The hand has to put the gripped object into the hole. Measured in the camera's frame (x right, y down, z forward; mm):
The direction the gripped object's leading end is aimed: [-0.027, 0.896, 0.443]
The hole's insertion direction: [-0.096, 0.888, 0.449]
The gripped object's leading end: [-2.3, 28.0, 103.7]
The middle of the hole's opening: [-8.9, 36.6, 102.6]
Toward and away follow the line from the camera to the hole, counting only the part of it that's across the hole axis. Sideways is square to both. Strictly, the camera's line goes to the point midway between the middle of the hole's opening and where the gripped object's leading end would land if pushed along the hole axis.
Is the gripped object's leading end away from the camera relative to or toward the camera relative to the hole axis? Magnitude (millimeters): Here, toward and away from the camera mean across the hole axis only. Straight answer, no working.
5.0 mm away

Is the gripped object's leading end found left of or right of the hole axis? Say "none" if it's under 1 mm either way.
Right

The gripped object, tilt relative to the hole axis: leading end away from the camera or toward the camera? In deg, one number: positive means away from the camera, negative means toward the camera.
-0.4

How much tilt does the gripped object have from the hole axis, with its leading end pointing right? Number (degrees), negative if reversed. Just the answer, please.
4.0
